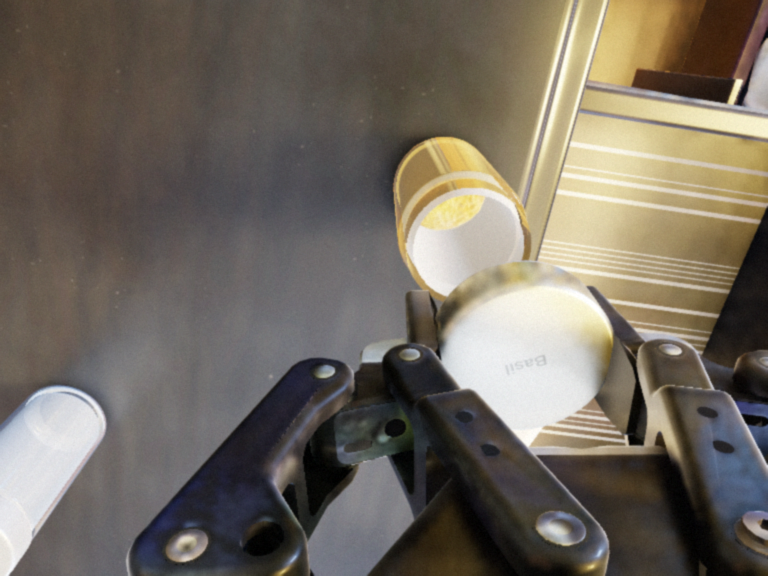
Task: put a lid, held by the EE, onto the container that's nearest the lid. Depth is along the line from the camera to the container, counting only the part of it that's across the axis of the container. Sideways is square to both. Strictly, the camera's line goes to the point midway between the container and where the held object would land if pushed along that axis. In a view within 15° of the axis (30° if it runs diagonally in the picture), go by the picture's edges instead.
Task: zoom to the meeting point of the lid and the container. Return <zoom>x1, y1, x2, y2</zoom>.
<zoom>330, 140, 670, 480</zoom>
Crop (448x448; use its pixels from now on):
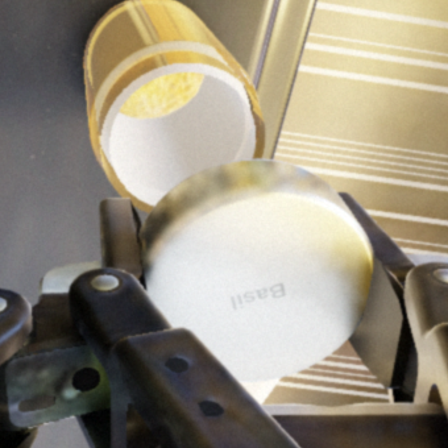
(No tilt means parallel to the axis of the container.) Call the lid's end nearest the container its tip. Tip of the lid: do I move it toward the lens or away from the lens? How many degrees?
Away from the lens, 4°
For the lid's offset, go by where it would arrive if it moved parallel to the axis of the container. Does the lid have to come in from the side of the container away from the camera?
Yes
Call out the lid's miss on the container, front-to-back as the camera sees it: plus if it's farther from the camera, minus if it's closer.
+14.3 mm
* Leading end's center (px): [242, 256]
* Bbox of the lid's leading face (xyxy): [132, 157, 353, 342]
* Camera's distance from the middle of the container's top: 18.7 cm
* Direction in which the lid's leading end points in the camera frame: [-0.01, -0.48, 0.88]
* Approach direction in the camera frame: [-0.01, -0.41, 0.91]
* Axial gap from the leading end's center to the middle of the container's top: 4.49 cm
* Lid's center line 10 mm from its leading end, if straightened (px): [254, 282]
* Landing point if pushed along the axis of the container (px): [204, 172]
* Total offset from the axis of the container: 1.45 cm
